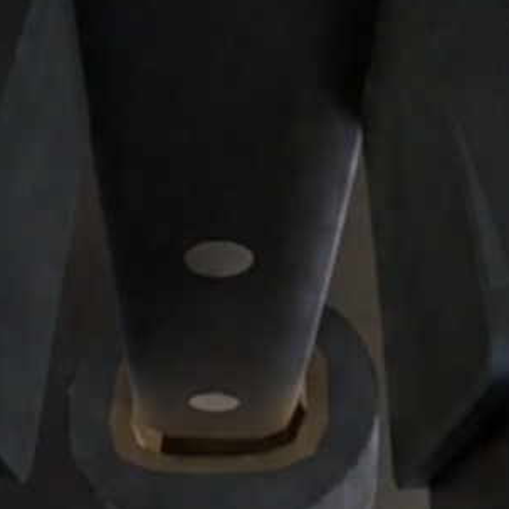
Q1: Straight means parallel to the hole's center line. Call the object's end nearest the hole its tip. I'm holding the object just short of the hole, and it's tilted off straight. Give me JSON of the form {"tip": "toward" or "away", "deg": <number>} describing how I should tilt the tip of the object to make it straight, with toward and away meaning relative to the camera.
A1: {"tip": "toward", "deg": 8}

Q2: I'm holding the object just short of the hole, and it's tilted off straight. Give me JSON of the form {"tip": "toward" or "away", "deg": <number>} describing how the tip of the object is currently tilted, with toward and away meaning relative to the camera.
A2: {"tip": "away", "deg": 8}

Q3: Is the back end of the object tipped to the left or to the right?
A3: right
